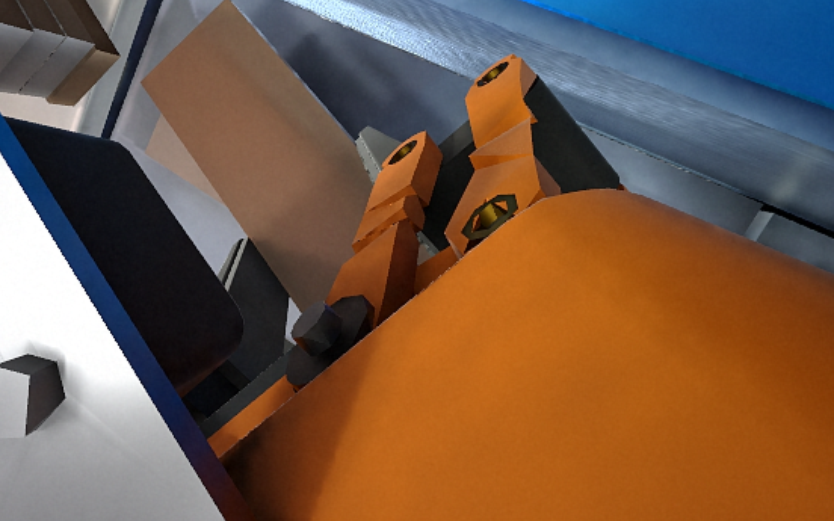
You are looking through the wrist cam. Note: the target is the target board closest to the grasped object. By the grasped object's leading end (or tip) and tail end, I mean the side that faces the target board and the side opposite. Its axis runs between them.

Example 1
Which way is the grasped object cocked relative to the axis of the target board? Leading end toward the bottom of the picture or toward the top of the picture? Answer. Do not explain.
down
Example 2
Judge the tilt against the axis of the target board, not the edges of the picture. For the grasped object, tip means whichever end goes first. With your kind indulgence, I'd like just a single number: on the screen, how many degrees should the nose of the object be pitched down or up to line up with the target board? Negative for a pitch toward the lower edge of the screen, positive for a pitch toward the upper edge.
+9°
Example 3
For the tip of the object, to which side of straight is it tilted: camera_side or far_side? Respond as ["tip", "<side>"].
["tip", "far_side"]
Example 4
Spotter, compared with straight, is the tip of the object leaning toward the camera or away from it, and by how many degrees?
Away from the camera, 6°
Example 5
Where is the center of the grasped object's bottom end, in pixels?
(342, 228)
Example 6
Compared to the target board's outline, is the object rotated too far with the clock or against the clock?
with
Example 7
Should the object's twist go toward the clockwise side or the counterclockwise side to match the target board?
counterclockwise
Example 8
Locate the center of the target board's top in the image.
(327, 206)
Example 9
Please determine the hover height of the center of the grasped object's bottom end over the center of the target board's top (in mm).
18.7 mm
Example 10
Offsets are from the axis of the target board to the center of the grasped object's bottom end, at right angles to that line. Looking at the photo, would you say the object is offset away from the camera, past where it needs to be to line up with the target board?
No
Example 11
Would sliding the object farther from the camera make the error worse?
No
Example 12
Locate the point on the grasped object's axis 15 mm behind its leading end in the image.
(329, 226)
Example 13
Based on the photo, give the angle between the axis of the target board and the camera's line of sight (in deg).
22°
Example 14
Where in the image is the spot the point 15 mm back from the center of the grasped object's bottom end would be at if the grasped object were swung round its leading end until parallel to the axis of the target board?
(326, 235)
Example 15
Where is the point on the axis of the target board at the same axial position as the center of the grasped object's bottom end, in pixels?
(308, 210)
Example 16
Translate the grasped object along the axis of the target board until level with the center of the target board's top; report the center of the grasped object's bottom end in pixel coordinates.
(359, 222)
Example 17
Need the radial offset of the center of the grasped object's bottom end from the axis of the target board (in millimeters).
13.8 mm
